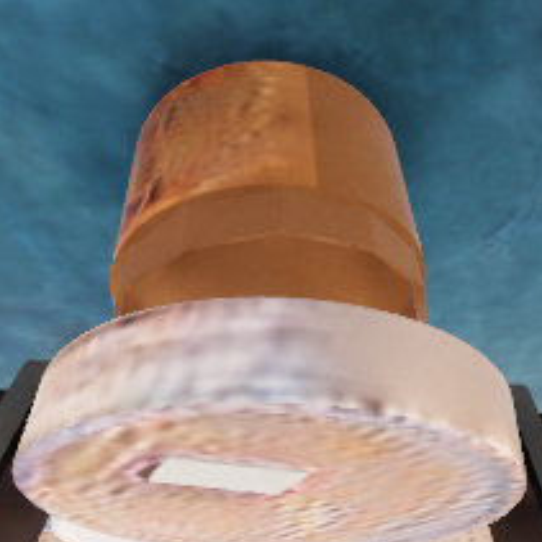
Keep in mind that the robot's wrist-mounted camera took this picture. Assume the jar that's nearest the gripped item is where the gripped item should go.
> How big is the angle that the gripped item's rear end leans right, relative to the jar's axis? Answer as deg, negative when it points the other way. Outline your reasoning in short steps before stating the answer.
Leading end at (284, 421)
10 mm back along its center line: (280, 476)
If it were straight, that would be at (286, 475)
The difference has a component of 5.8 px left
At about 5.7 px/mm, that's 5.8 / 5.7 = 1.0 mm
Its rear end leans asin(1.0 / 10) = 6° that way, so its leading end points right
=> -6
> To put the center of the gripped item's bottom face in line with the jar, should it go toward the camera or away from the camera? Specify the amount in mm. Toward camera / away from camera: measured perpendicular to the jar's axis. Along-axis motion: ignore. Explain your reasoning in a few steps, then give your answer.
Leading end at (284, 421), jar at (275, 336)
Gap along the axis ≈ 28.8 mm
Pushed straight on, it lands at (279, 297)
Its miss has a component of 38.4 px toward the camera
Scale that way ≈ 2.38 px/mm
Offset = 38.4 / 2.38 = 16.1 mm
=> away, 16.1 mm
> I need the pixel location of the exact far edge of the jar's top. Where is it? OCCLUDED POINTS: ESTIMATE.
(278, 404)
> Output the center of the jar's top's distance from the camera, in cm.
13.7 cm
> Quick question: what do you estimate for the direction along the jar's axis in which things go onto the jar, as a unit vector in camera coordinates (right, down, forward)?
[-0.11, -0.75, 0.65]
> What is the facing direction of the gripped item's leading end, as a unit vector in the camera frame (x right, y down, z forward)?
[-0.01, -0.76, 0.65]
